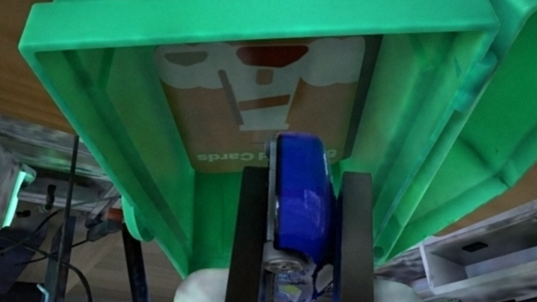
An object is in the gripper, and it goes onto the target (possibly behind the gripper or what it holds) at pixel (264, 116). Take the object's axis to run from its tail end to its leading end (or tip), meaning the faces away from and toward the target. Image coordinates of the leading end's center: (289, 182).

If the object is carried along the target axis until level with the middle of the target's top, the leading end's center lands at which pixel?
(283, 120)
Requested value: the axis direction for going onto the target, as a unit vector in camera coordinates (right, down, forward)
[-0.07, -0.85, 0.52]
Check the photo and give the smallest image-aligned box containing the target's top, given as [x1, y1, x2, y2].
[145, 28, 370, 175]
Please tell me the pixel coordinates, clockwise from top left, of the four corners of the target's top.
(145, 43), (370, 28), (341, 164), (193, 175)
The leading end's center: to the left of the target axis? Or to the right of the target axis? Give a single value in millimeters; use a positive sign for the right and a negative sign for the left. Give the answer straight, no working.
6.2
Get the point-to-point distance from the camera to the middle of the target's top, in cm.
14.9 cm
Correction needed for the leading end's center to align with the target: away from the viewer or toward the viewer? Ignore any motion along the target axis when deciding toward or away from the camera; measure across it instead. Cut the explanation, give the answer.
toward
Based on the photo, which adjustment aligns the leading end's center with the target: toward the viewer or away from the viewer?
toward
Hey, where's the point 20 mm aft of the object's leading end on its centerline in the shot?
(288, 244)
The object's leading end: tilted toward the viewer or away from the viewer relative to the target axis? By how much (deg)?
0°
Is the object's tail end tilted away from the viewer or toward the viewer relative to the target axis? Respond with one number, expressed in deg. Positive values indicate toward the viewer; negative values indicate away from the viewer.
0
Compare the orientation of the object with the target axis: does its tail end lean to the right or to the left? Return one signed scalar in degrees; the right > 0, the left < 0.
-6
